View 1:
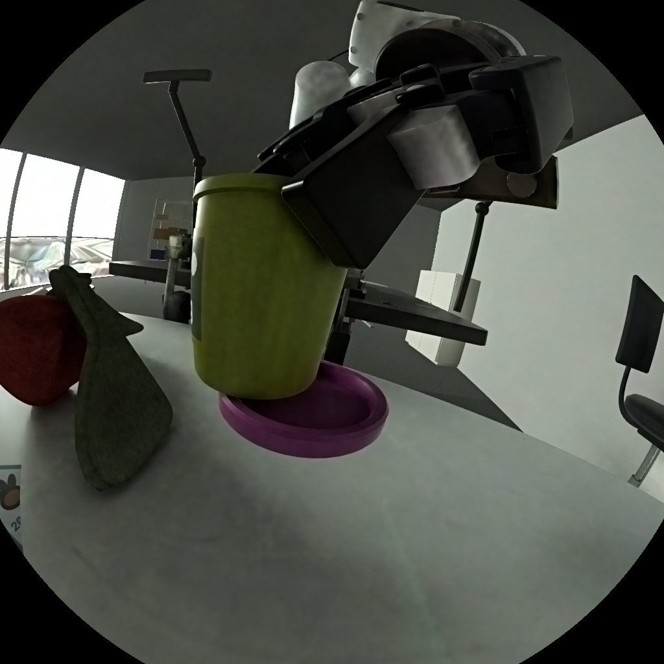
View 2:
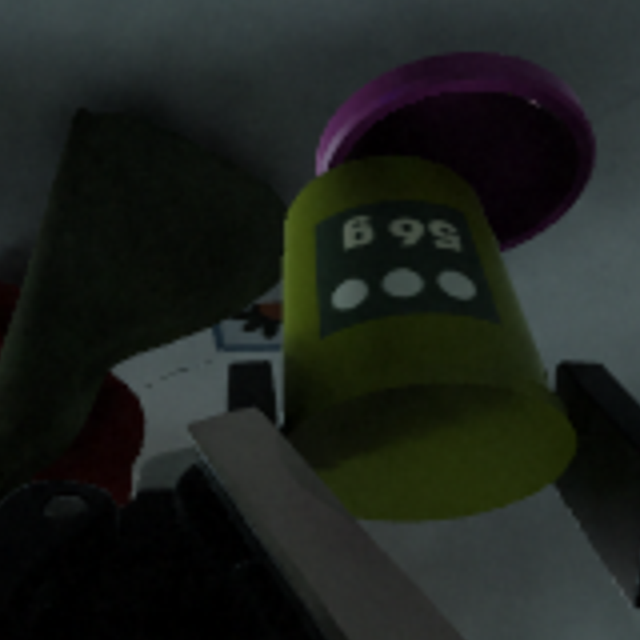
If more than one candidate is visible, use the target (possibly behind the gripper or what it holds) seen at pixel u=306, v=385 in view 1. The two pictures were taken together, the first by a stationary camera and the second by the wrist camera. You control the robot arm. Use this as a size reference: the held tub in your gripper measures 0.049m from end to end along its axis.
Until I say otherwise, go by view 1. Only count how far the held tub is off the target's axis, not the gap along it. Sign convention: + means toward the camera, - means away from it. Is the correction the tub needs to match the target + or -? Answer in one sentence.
The correction is +.

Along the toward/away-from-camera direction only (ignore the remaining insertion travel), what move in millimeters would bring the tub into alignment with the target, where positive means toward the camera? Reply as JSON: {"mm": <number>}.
{"mm": 4.5}

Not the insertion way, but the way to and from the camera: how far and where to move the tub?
4.5 mm closer to the camera

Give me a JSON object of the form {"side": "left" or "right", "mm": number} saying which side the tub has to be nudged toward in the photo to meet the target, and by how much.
{"side": "right", "mm": 15.7}

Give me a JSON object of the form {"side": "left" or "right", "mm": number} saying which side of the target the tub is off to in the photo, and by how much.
{"side": "left", "mm": 15.7}

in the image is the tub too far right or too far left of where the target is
too far left
